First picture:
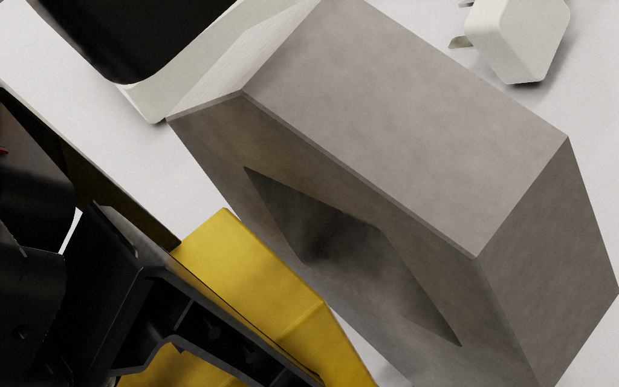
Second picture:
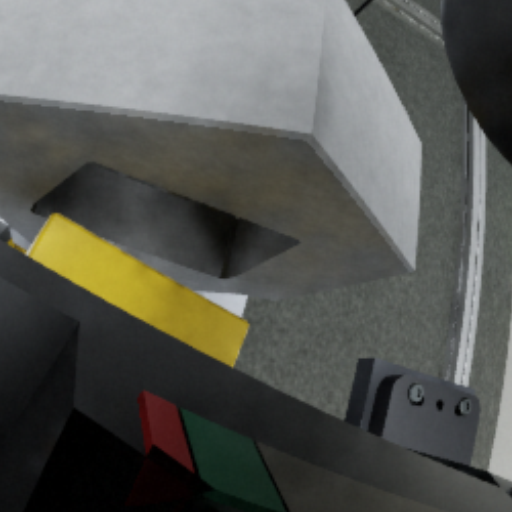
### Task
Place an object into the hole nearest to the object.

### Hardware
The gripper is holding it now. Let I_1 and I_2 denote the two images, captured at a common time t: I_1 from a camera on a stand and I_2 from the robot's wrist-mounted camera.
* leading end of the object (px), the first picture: [306, 303]
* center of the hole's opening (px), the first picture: [344, 252]
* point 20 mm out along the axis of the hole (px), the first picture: [291, 317]
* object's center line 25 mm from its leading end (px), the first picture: [225, 372]
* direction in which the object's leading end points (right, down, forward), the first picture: [0.76, -0.63, 0.19]
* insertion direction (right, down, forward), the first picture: [0.62, -0.73, 0.29]
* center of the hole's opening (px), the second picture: [161, 229]
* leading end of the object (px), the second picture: [122, 286]
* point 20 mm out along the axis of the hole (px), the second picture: [138, 316]
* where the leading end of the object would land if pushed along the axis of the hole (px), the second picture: [138, 229]
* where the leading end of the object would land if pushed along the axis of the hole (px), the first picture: [341, 259]
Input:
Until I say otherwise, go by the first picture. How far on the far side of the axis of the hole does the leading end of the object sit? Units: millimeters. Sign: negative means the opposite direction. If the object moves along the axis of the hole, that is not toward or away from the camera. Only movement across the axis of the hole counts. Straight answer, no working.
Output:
6
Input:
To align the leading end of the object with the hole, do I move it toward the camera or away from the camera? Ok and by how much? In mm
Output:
toward, 6 mm
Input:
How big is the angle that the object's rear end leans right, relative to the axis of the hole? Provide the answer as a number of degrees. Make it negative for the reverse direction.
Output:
-10
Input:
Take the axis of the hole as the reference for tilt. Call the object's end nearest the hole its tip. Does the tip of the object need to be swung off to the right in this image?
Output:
No.
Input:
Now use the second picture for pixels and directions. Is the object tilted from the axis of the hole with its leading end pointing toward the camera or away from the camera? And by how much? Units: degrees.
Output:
away, 6°
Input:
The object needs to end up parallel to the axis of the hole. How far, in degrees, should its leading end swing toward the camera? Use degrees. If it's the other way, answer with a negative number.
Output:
6
